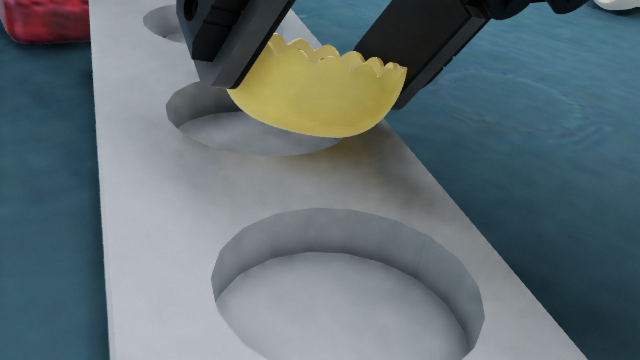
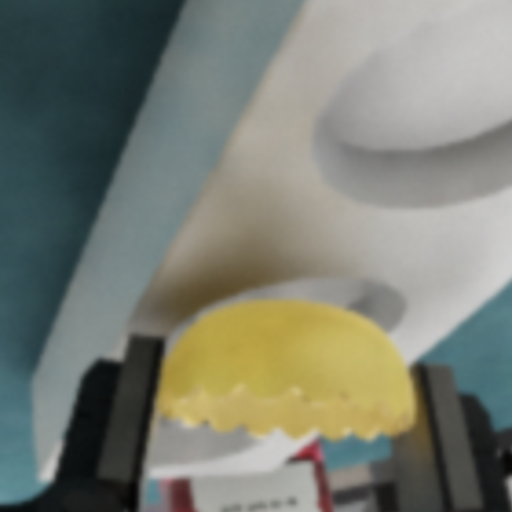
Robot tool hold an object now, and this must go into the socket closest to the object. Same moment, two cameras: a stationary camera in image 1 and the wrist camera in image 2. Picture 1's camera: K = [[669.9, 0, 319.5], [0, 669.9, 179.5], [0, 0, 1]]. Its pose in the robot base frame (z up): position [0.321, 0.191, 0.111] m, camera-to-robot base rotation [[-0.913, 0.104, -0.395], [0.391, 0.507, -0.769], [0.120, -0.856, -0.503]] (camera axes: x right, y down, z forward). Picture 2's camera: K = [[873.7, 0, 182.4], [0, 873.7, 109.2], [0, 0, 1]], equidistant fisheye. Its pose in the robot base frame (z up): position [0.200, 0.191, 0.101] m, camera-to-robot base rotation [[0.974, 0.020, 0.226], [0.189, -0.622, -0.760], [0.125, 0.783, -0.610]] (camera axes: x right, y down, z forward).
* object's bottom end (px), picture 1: [298, 124]
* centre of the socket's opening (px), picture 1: [260, 111]
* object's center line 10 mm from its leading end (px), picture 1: [306, 86]
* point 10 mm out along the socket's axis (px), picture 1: [262, 77]
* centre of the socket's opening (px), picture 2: [287, 334]
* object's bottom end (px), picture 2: [292, 318]
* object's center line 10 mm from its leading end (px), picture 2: [288, 369]
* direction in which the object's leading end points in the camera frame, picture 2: [0.11, -0.87, 0.47]
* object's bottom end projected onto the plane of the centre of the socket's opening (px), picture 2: [288, 301]
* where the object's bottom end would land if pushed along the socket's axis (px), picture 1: [297, 136]

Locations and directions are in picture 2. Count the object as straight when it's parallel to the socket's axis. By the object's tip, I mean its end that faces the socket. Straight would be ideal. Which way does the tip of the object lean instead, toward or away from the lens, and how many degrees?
Toward the lens, 6.9°

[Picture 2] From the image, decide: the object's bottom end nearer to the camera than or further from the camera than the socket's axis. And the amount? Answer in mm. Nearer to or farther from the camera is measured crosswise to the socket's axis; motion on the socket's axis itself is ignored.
16 mm nearer

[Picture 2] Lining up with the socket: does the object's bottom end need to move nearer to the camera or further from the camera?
further

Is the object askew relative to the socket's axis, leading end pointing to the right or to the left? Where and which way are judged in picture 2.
right

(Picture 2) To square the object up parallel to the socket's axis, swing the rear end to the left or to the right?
right
